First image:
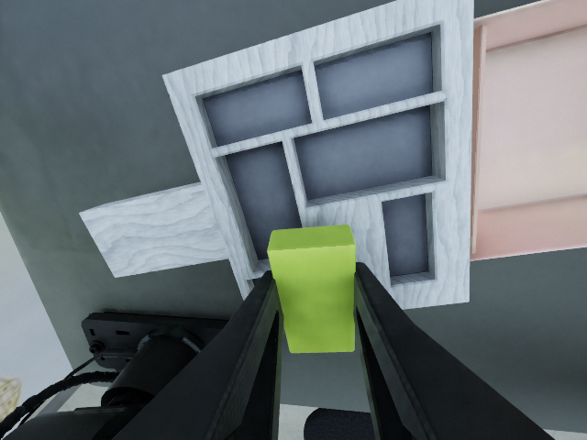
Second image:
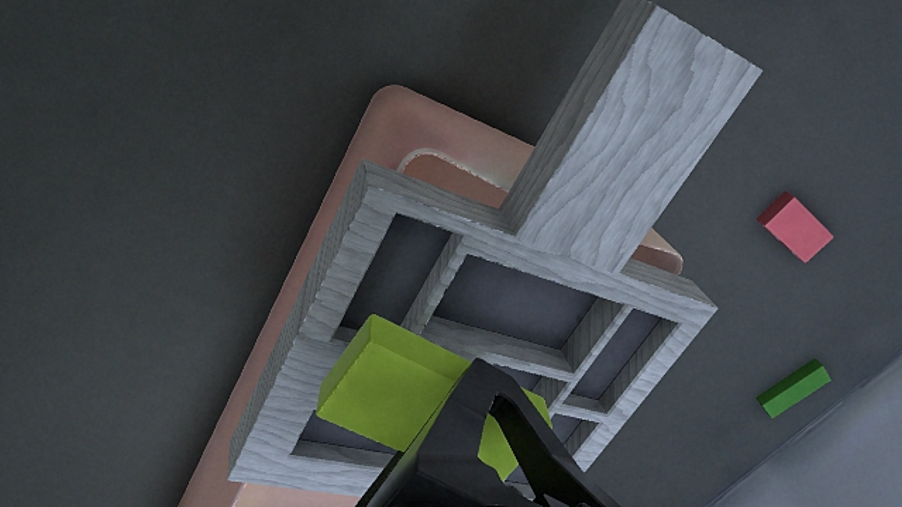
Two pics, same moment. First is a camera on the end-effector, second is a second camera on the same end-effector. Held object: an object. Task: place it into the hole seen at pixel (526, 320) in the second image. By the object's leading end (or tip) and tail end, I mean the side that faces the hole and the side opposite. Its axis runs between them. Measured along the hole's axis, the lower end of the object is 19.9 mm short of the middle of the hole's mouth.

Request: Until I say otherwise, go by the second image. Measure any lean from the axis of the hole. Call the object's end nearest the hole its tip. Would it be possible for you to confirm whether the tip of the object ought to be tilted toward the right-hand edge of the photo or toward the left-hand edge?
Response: It ought to be tilted toward the left-hand edge.
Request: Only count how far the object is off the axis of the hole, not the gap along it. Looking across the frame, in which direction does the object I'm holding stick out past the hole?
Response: To the left.
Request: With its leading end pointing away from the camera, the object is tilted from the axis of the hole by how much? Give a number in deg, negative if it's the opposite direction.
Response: +7
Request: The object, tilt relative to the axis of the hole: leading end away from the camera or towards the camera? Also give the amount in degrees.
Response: 7° away
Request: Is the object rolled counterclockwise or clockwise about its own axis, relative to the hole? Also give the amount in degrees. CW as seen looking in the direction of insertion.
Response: 7° clockwise
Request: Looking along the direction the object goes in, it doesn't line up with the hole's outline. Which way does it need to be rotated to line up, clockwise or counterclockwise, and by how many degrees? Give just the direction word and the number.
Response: counterclockwise 7
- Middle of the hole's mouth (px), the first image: (265, 214)
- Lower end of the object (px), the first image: (315, 283)
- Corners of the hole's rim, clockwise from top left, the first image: (212, 156), (282, 140), (311, 264), (251, 273)
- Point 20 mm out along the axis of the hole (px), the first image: (255, 230)
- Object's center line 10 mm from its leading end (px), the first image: (316, 302)
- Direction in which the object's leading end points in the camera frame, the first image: [0.05, -0.51, 0.86]
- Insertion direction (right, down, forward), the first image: [0.09, -0.35, 0.93]
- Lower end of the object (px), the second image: (434, 390)
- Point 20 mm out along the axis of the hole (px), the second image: (549, 363)
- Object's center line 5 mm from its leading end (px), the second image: (435, 402)
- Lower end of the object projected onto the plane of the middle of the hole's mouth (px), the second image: (421, 345)
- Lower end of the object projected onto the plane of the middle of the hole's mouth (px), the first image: (316, 260)
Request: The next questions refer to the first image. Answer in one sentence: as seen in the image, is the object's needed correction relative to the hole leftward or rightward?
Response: Its needed correction is leftward.
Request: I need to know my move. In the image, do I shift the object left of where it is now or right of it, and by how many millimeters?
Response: Left of it, 29.3 mm
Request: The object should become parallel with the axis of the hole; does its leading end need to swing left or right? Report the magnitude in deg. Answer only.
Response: 5° right
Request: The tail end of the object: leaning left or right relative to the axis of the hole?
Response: Right
